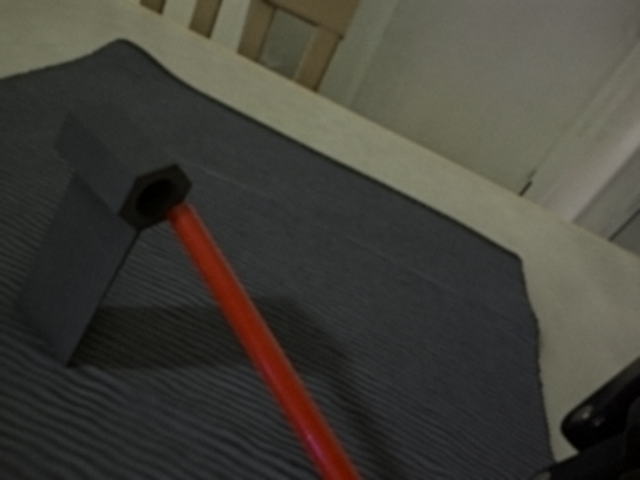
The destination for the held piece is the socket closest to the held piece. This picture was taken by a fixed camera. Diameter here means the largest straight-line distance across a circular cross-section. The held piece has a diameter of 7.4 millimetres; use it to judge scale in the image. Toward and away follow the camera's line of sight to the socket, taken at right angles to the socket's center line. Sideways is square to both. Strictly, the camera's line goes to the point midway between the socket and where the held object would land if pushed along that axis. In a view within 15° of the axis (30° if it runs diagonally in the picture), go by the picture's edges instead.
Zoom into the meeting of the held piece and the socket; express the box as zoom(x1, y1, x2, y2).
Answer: zoom(100, 150, 250, 300)
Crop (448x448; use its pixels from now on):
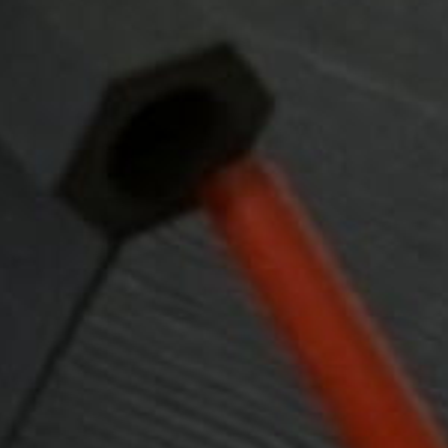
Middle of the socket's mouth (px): (171, 145)
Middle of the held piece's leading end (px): (235, 184)
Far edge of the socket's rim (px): (203, 176)
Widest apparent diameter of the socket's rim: 145 px
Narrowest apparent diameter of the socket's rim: 91 px
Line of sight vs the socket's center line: 52.5 deg
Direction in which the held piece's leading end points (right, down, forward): [-0.56, -0.80, 0.24]
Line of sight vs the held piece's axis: 63.6 deg
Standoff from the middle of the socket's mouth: 0.4 cm
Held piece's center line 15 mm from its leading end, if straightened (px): (338, 283)
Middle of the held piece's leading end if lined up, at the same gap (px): (196, 170)
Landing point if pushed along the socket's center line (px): (211, 160)
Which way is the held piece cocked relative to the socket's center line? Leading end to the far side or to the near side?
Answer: Near side
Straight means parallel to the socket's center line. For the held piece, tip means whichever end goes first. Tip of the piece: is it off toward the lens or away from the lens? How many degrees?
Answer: Toward the lens, 7.7°
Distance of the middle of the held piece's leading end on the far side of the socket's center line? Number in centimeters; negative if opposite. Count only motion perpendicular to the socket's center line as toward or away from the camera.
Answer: 0.6
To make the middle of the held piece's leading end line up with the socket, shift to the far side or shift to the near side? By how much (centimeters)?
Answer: Near side, 0.6 cm
